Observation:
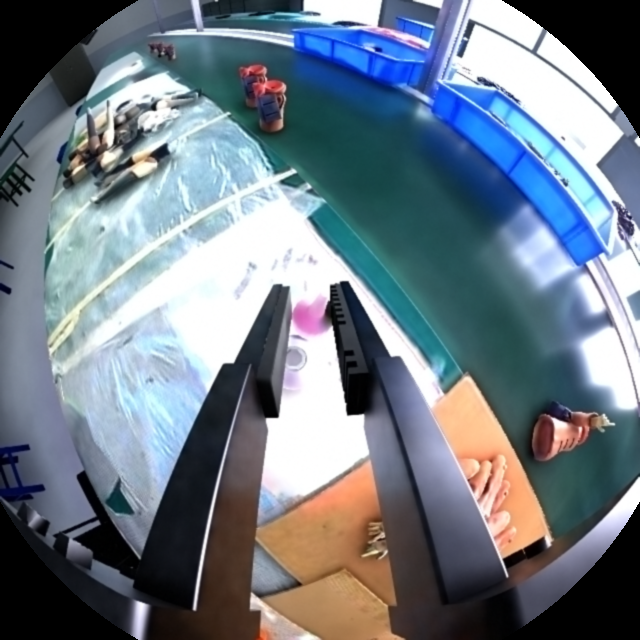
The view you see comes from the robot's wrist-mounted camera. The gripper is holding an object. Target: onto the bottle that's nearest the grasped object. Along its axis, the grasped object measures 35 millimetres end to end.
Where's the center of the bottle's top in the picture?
(293, 357)

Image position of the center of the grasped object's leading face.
(311, 320)

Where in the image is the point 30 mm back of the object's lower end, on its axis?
(321, 297)

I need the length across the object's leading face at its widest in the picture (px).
40 px

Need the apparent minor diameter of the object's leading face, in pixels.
38 px

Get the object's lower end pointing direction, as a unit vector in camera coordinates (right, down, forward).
[-0.14, 0.23, 0.96]

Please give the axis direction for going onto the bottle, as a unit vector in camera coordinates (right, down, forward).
[-0.04, 0.28, 0.96]

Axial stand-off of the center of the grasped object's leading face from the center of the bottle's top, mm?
Can't tell exactly from nearly end-on: roughly 23 to 37 mm. A side view would settle it.

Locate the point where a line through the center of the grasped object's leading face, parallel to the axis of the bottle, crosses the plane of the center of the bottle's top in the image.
(310, 336)

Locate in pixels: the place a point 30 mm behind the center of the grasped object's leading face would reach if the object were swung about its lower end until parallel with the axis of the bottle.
(311, 292)

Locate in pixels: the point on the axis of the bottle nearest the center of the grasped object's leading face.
(288, 346)

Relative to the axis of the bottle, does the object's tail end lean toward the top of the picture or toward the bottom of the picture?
down

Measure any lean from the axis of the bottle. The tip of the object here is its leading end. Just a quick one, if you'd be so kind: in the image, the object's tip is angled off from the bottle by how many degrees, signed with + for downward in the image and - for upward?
-3.1°

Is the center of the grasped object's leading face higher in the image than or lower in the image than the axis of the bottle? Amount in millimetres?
higher, 11.3 mm

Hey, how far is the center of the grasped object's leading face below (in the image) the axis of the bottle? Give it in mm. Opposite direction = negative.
-11.3

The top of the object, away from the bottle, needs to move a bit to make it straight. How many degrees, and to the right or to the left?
5.5° to the left

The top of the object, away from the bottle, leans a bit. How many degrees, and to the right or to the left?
5.5° to the right

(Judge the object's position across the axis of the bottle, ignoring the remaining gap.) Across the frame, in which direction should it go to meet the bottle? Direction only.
left

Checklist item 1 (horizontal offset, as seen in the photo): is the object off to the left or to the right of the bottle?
Right
